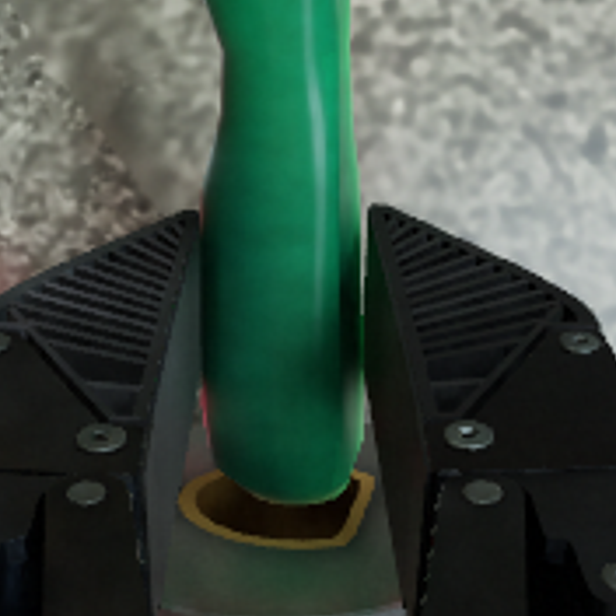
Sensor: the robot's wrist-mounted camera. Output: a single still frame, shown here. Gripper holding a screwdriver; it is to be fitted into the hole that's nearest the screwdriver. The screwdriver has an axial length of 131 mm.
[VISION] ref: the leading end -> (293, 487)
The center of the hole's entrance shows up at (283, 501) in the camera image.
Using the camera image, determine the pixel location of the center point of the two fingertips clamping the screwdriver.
(283, 286)
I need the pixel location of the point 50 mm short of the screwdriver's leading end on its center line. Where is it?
(284, 194)
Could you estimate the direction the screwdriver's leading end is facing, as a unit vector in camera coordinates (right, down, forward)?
[0.03, 0.97, 0.24]
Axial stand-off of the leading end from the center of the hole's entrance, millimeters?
4.6 mm
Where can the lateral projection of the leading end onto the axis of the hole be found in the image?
(283, 476)
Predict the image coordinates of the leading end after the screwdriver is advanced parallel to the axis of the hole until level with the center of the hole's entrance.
(294, 512)
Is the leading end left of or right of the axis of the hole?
Right
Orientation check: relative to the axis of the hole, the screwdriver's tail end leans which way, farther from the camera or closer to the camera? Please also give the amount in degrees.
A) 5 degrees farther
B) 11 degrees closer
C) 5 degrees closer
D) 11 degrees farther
C
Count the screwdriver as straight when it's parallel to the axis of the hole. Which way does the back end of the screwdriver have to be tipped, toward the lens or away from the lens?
Away from the lens
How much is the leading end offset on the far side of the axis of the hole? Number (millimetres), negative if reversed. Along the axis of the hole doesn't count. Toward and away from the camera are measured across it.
-4.0
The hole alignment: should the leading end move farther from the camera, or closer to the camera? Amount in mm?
Farther, 4.0 mm
